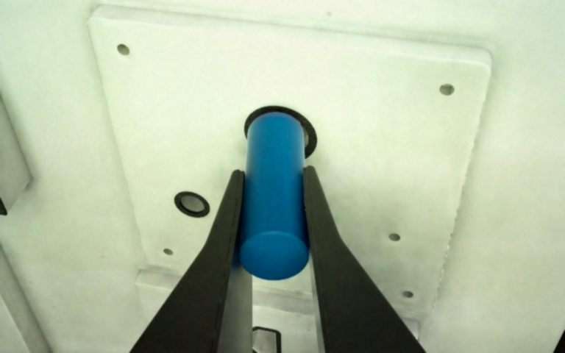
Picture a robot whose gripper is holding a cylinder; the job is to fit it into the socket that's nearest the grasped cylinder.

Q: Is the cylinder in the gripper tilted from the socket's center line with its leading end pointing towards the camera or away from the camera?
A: Away

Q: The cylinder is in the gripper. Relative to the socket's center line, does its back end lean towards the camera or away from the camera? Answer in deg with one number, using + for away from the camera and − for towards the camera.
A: -9

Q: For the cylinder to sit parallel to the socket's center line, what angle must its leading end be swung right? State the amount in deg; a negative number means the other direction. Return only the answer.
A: 11

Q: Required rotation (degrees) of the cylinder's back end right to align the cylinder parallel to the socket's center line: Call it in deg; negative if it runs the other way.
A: -11

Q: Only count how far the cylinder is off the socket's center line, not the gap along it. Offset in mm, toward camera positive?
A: 6.0 mm

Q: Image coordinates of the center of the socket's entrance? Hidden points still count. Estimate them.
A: (280, 135)

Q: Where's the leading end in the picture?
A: (275, 134)

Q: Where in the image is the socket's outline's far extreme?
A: (273, 154)

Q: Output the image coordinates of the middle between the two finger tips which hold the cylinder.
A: (278, 185)

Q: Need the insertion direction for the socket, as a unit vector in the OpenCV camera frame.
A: [0.23, -0.69, 0.69]

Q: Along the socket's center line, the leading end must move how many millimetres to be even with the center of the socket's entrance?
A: 6.7 mm

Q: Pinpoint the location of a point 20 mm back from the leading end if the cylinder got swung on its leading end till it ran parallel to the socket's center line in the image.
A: (257, 183)

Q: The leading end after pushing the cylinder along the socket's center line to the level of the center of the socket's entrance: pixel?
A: (281, 119)

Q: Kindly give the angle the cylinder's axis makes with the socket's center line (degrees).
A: 15
